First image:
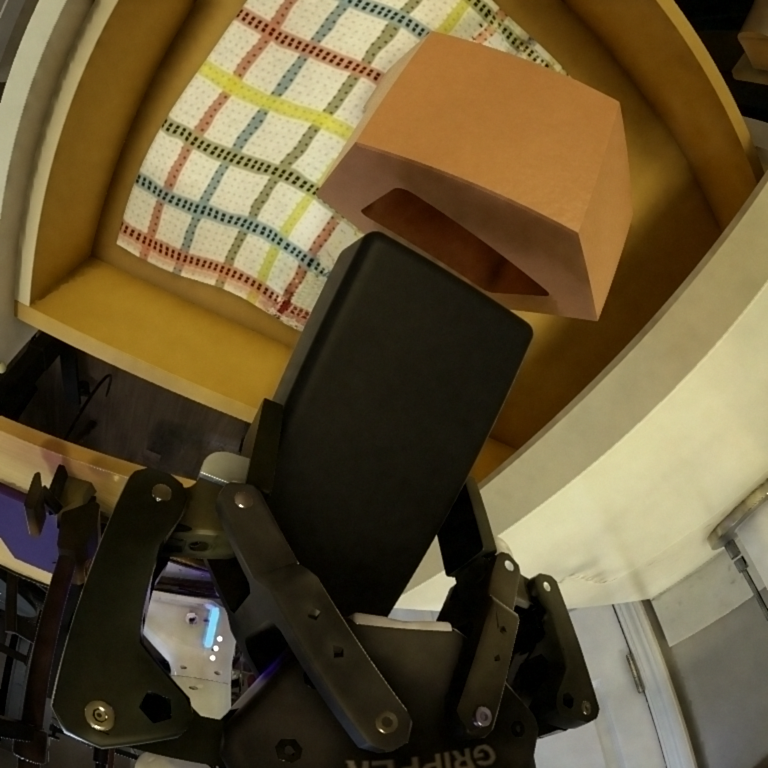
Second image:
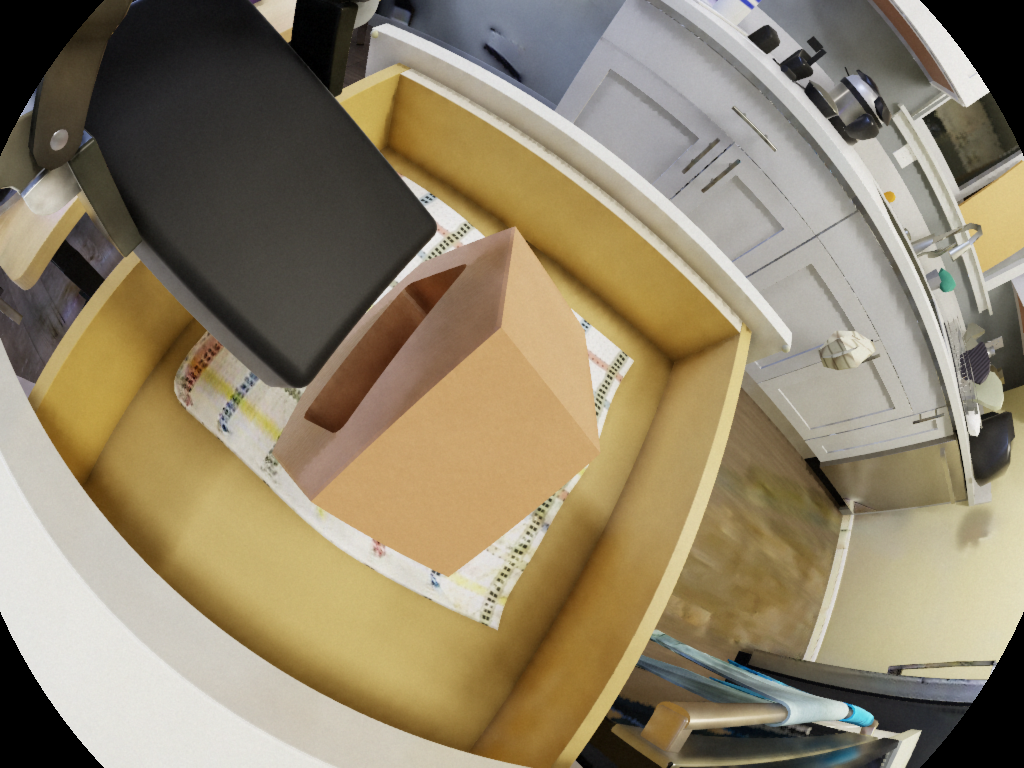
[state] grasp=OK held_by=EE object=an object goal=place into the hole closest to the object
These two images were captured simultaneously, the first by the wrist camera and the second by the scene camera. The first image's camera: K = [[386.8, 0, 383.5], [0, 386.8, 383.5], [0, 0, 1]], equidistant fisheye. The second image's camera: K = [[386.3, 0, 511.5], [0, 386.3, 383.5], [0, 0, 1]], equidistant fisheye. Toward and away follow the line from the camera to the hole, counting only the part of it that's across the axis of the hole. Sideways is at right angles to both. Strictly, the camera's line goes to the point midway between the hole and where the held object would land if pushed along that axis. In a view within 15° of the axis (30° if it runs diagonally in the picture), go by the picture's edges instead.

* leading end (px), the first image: (439, 282)
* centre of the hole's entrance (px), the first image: (454, 249)
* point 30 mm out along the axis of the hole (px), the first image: (423, 314)
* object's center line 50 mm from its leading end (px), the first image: (385, 397)
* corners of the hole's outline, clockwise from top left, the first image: (357, 212), (399, 184), (554, 296), (487, 292)
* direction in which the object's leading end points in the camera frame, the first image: [0.42, -0.90, -0.05]
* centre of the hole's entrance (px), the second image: (378, 341)
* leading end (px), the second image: (352, 309)
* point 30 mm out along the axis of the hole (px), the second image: (322, 284)
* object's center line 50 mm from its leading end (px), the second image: (257, 207)
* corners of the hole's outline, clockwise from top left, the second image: (407, 284), (471, 261), (337, 435), (301, 417)
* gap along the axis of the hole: 15.9 mm
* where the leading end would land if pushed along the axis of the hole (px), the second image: (382, 339)
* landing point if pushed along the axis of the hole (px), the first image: (455, 248)

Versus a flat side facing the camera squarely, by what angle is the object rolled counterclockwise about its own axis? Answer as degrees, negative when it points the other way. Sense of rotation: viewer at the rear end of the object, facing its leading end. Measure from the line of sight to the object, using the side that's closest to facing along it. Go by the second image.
23

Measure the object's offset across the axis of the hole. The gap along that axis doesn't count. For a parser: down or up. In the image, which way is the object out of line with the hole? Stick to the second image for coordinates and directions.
up

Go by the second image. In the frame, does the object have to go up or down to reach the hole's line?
It has to go down in the frame.

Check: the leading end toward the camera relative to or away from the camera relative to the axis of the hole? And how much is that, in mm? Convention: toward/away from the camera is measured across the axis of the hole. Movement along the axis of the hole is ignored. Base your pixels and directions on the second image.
toward, 1.8 mm

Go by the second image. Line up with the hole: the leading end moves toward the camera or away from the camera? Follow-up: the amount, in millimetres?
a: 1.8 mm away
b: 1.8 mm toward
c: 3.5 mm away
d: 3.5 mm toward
a

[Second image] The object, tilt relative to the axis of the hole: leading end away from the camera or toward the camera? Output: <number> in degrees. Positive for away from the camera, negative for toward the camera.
1

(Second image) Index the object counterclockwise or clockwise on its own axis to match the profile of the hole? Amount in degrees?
clockwise, 3°
